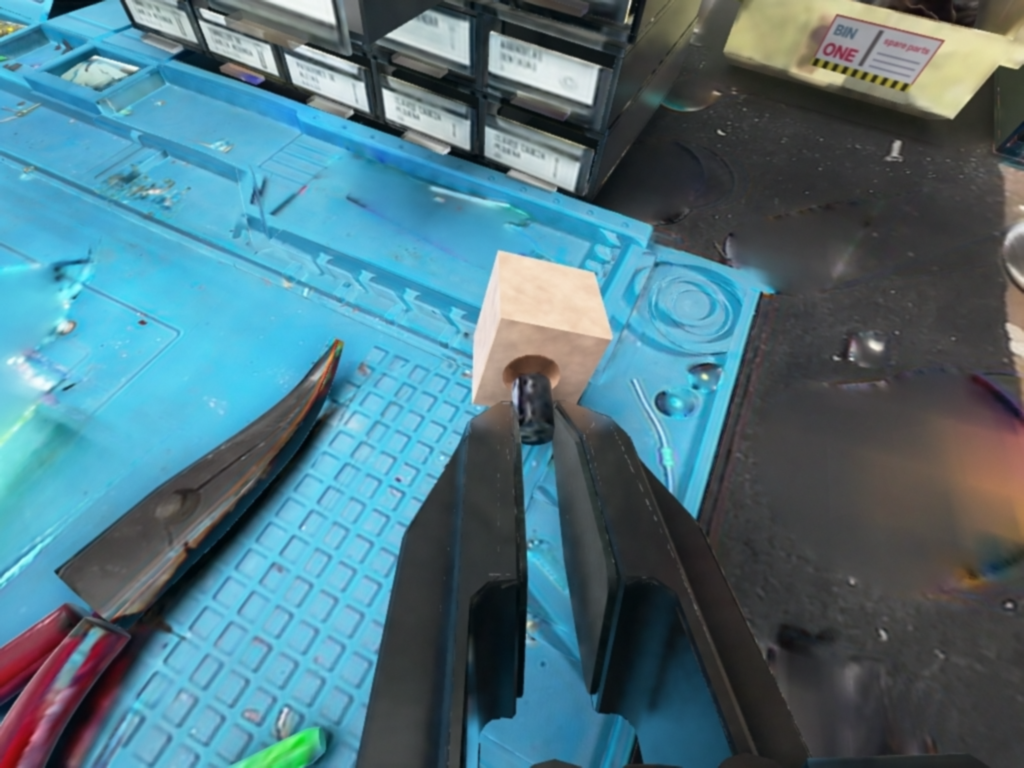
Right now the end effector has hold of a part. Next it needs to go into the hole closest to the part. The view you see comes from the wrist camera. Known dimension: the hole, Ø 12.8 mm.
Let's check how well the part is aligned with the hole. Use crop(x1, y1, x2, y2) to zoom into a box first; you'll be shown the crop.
crop(440, 330, 580, 470)
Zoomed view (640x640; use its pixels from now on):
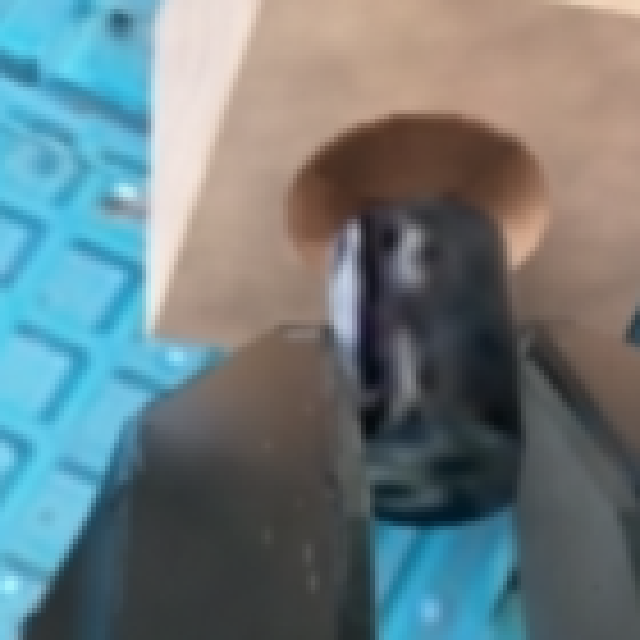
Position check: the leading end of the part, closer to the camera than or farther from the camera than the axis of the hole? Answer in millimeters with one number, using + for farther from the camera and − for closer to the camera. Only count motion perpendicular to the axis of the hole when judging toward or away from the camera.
0.0
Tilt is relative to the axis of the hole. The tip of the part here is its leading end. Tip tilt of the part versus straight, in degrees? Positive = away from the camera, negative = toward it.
-5°
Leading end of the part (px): x=418, y=256
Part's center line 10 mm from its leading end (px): x=433, y=430
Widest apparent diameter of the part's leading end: 181 px
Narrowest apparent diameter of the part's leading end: 113 px
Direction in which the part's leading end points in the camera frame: [-0.04, -0.77, 0.63]
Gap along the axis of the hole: 3.0 mm
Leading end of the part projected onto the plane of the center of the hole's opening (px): x=414, y=212
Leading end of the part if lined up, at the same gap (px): x=422, y=256
